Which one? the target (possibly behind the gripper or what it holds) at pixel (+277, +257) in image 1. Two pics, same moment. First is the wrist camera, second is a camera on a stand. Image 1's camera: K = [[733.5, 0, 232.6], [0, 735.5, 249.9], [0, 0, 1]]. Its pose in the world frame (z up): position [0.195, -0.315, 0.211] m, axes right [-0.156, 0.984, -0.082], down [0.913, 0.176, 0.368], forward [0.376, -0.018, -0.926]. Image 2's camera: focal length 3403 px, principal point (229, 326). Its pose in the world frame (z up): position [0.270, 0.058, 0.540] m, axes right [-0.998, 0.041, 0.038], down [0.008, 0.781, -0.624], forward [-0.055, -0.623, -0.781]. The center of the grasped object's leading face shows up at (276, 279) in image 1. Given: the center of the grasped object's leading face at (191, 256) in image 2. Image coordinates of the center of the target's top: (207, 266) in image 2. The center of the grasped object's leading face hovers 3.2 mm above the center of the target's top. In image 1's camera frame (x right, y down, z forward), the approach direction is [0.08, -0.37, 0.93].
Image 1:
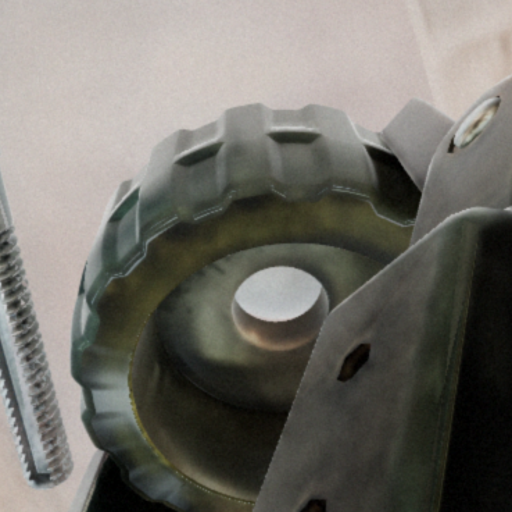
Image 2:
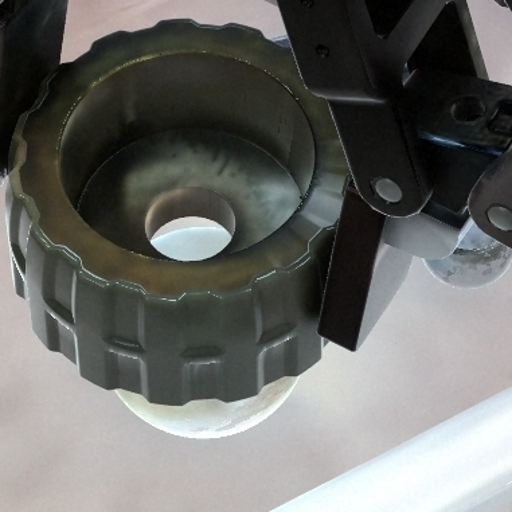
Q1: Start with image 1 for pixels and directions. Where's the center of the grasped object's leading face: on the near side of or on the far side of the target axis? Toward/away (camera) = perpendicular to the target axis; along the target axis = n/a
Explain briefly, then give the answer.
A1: Image 1: leading end at (276, 279), target at (277, 257)
Image 2: leading end at (191, 256), target at (207, 266)
Let g be the gap along the axis, d the offset away from image 1's camera, and s the offset to the right in image 1
s ≈ 0.2 mm
In image 1 it looks 3.8 mm out along the axis: 0.38 g + 0.93 d = 3.8
In image 2 it looks 1.5 mm out along the axis: 0.64 g - 0.15 d - 0.76 s = 1.5
Solving: g = 3.2 mm, d = 2.8 mm
Answer: Far side
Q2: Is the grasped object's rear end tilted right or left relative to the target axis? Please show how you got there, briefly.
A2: Leading end at (276, 279)
20 mm back along its center line: (284, 346)
If it were straight, that would be at (272, 337)
The difference has a component of 12.8 px right
At about 7.06 px/mm, that's 12.8 / 7.06 = 1.8 mm
Its rear end leans asin(1.8 / 20) = 5° that way, so its leading end points left
Answer: Right
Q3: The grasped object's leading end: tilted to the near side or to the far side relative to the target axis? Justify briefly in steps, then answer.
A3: Leading end at (276, 279)
20 mm back along its center line: (284, 346)
If it were straight, that would be at (272, 337)
The difference has a component of 8.9 px to the far side
At about 6.24 px/mm, that's 8.9 / 6.24 = 1.4 mm
Its rear end leans asin(1.4 / 20) = 4° that way, so its leading end points to the near side
Answer: Near side
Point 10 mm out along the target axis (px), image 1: (275, 281)
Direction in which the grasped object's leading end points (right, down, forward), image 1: [-0.01, -0.44, 0.90]
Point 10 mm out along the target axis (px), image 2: (209, 228)
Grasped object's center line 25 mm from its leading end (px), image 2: (187, 170)
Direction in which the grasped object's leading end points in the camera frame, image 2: [0.02, 0.54, 0.84]
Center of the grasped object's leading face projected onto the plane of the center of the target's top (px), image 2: (191, 268)
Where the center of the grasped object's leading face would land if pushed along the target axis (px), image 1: (277, 272)
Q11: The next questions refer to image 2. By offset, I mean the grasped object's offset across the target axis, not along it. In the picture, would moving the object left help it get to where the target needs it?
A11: No
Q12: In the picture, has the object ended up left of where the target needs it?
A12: Yes
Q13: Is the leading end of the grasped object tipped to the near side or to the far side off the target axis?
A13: Far side
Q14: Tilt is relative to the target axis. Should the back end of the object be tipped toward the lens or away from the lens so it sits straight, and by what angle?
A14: Away from the lens, 6°
